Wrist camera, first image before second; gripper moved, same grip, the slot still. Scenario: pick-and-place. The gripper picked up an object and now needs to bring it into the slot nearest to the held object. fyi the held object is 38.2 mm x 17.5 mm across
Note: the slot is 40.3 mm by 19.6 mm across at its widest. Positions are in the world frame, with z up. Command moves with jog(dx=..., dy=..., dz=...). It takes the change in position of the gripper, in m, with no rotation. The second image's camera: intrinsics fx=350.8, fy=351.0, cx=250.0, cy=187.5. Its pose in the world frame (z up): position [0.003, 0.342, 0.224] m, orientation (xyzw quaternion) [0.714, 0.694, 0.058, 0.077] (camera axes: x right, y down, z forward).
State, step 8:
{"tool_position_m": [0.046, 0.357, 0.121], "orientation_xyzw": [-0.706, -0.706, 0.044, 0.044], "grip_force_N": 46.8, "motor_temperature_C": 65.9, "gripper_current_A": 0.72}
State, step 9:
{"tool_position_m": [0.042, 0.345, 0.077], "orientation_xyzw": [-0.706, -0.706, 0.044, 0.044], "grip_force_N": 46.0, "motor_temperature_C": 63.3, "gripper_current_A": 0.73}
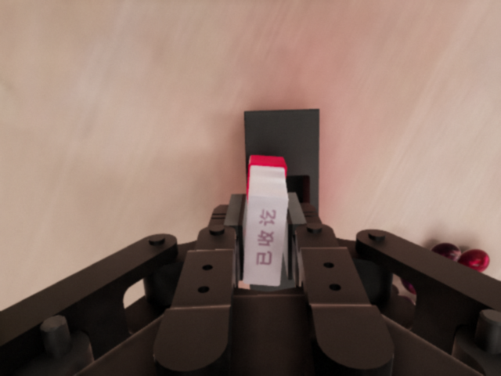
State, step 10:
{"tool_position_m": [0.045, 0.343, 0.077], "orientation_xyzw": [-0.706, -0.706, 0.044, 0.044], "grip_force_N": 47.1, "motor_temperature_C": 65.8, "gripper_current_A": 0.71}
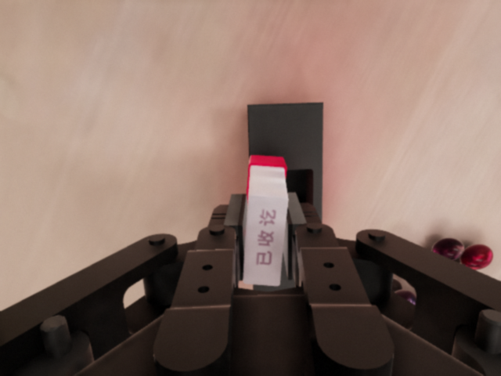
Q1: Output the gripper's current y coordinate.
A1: 0.343
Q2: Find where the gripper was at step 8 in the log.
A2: [0.046, 0.357, 0.121]
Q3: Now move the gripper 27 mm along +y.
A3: jog(dx=0.000, dy=0.027, dz=0.000)
